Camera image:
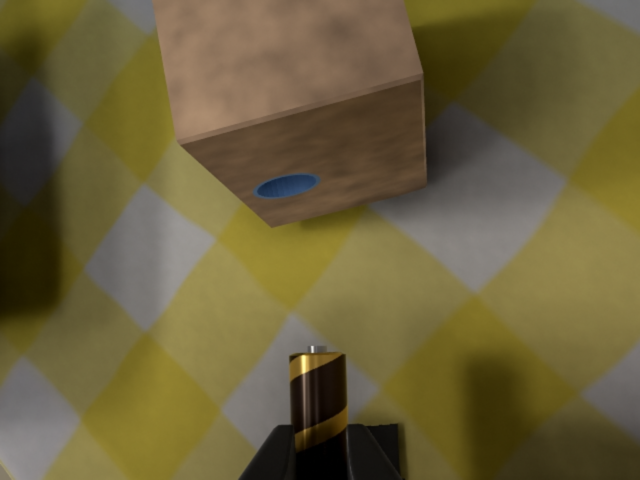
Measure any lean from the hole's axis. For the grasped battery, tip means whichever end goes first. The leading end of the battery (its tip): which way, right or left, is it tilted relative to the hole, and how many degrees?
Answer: Right, 10°

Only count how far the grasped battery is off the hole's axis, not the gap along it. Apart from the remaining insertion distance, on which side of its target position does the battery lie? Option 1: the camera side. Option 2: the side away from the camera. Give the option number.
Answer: 1

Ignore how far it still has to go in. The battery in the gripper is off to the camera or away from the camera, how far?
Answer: To the camera, 1.8 mm.

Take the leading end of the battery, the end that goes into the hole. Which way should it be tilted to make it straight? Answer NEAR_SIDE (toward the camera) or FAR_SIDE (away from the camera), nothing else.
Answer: FAR_SIDE

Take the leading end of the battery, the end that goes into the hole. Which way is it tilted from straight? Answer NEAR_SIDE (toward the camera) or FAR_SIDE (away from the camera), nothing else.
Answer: NEAR_SIDE

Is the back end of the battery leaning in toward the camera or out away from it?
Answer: away
